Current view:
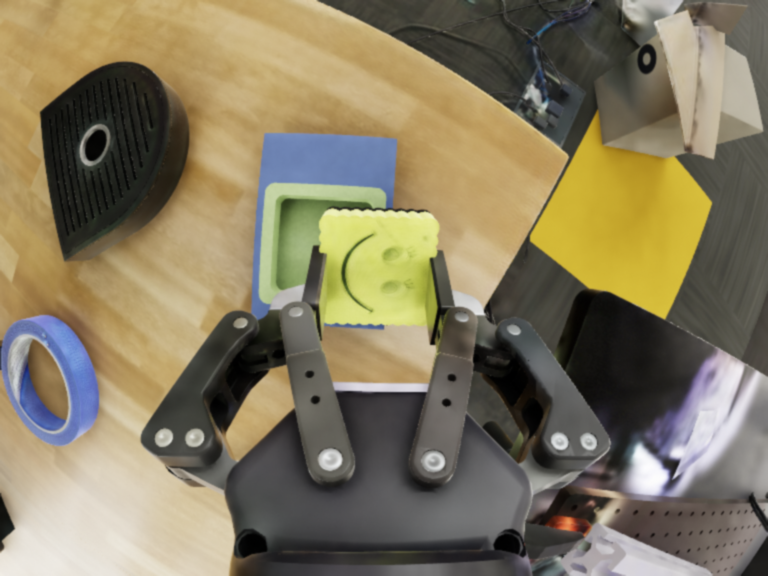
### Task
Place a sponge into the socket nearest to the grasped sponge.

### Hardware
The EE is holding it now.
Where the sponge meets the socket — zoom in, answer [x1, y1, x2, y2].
[190, 100, 540, 450]
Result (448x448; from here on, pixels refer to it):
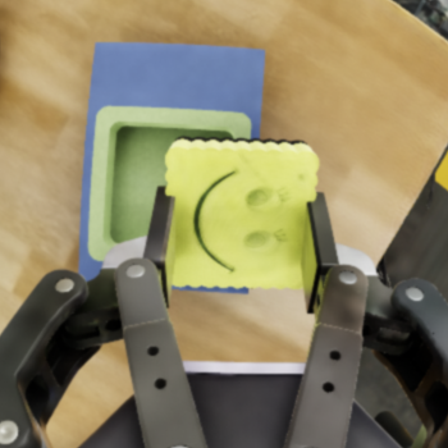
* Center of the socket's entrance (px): [167, 186]
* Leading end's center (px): [239, 203]
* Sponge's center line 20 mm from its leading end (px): [240, 221]
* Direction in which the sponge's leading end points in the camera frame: [-0.03, -0.37, 0.93]
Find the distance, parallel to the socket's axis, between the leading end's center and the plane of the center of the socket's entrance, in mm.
Unclear from nearly end-on: roughly 0 to 20 mm. A look from the side would settle it.
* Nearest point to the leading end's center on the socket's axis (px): [163, 186]
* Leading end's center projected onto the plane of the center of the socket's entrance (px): [238, 202]
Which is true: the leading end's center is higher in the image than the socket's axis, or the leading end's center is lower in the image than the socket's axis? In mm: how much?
Lower, 6.6 mm
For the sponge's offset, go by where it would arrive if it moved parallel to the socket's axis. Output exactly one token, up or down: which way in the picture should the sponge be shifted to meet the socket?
up
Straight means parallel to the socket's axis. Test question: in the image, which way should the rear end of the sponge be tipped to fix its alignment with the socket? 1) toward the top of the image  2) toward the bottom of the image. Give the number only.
1
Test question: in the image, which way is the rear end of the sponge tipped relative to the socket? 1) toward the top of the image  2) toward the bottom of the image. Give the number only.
2
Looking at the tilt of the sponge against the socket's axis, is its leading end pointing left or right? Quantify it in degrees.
Right, 1°
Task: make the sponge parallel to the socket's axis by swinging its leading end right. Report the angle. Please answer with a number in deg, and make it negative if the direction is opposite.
-1
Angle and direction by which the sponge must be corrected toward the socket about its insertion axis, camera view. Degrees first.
2° clockwise
